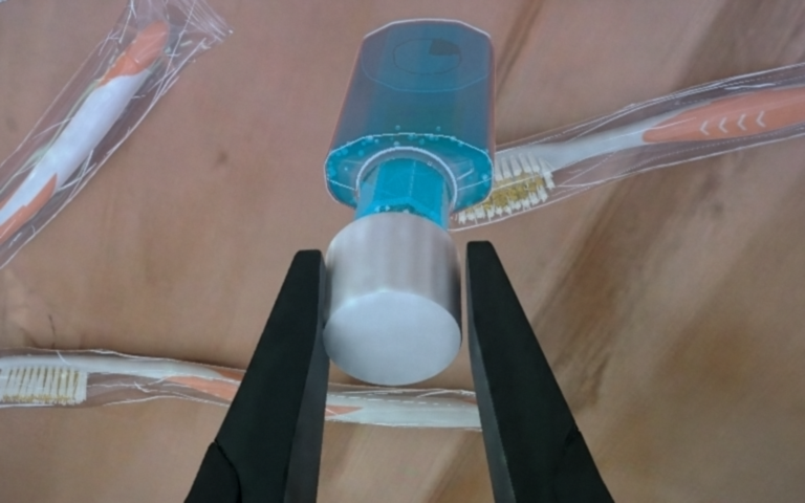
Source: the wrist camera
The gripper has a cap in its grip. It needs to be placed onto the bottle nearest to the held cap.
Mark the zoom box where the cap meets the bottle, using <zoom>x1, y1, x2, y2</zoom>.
<zoom>220, 70, 550, 400</zoom>
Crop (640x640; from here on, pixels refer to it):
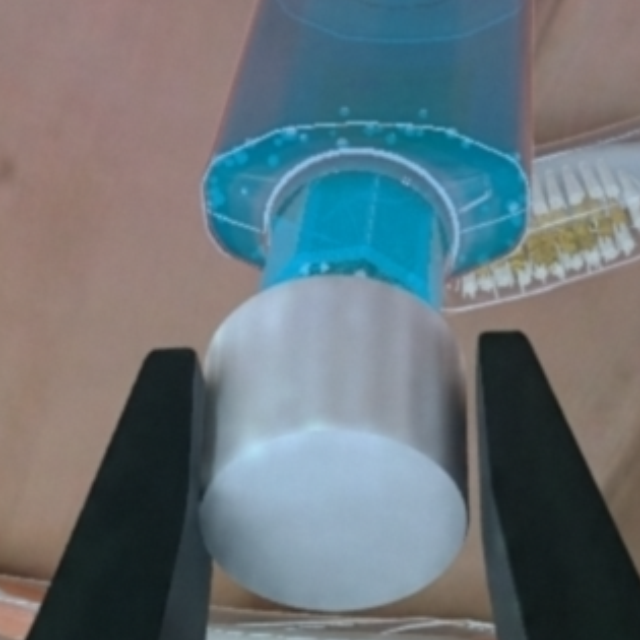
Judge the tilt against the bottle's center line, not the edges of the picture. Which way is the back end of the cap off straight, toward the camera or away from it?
Away from the camera, by 6°.
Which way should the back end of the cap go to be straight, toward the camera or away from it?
Toward the camera, by 6°.
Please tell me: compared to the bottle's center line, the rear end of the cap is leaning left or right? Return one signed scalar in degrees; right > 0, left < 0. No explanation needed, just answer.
+5
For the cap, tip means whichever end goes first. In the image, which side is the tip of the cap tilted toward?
Left
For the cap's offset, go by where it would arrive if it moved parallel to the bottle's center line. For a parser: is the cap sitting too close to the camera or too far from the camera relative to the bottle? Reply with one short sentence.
It is too close to the camera.
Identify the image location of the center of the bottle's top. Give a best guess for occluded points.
(348, 322)
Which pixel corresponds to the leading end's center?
(335, 373)
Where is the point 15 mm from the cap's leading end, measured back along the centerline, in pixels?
(333, 497)
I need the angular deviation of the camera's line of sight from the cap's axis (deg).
43°
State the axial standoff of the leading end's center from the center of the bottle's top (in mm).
14.7 mm
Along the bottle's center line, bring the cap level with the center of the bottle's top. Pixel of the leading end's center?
(349, 282)
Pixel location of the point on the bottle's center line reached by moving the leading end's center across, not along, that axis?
(334, 414)
